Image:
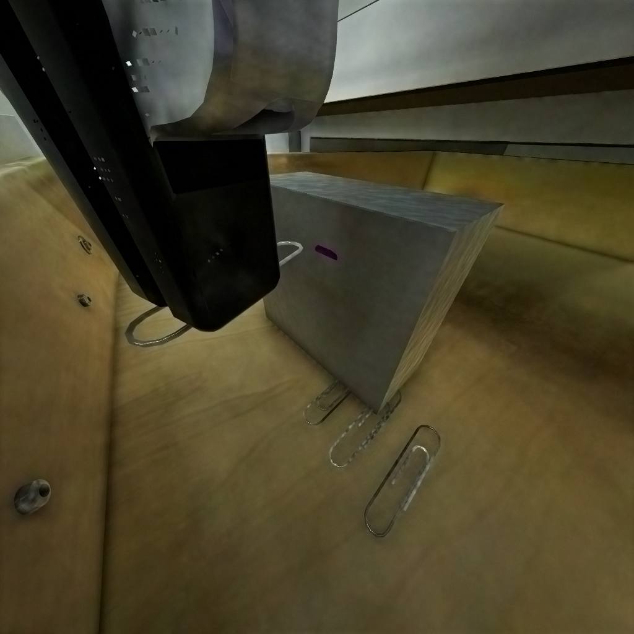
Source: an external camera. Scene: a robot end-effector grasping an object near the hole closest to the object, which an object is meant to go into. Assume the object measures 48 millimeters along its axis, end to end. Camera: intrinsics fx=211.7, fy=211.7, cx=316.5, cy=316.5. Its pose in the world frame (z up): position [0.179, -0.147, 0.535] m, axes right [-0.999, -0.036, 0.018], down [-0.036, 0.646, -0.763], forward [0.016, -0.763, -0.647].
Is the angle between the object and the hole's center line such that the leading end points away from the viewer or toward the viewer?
Away
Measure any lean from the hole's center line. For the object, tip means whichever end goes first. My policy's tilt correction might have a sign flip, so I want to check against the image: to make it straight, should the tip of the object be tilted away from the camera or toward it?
The tip should be tilted toward the camera.
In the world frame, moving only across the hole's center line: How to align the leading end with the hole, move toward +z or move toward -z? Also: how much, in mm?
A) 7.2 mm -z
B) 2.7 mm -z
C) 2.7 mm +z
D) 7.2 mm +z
A
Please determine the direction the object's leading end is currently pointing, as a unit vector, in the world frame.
[-0.47, -0.88, 0.01]
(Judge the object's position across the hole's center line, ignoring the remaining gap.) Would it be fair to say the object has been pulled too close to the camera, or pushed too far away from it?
pulled
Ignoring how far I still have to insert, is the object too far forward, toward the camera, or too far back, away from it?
It's too far forward.
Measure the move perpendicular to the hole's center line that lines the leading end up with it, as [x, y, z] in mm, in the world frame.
[0.6, -0.6, -7.2]
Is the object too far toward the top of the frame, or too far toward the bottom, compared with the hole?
Too far toward the top
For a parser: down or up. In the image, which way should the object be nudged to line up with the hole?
down
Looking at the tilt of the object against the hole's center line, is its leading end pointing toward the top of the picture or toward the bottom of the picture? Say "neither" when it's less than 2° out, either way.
Up
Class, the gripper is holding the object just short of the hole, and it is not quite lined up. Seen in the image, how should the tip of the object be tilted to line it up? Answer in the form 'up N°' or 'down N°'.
down 9°
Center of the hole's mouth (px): x=325, y=251
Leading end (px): x=295, y=242
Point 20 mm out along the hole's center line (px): x=281, y=268
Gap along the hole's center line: 14.4 mm
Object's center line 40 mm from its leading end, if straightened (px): x=146, y=289
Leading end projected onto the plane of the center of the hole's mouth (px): x=328, y=232
